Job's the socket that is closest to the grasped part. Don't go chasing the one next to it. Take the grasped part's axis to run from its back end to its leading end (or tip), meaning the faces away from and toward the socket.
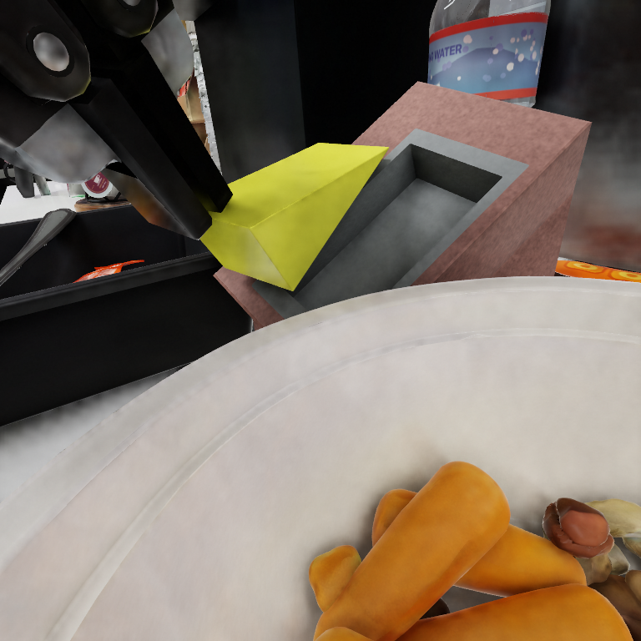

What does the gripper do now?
Tilt the grasped part's back end 2° left, pivoting on its leading end. Turn it 18° clockwise, as seen from its back end. Move the grasped part 17 mm right and 18 mm to the near side. Then guide it straight in.

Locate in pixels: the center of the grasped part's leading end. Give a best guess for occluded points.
(307, 207)

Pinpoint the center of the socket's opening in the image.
(378, 230)

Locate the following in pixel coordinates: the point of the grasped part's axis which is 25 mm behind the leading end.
(275, 140)

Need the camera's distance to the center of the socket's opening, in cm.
11.9 cm

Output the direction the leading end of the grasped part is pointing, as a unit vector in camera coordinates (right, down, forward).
[0.33, 0.50, 0.80]

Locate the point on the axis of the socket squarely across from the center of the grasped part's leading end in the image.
(374, 217)

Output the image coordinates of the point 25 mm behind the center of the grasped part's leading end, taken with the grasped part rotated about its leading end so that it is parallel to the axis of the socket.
(272, 144)
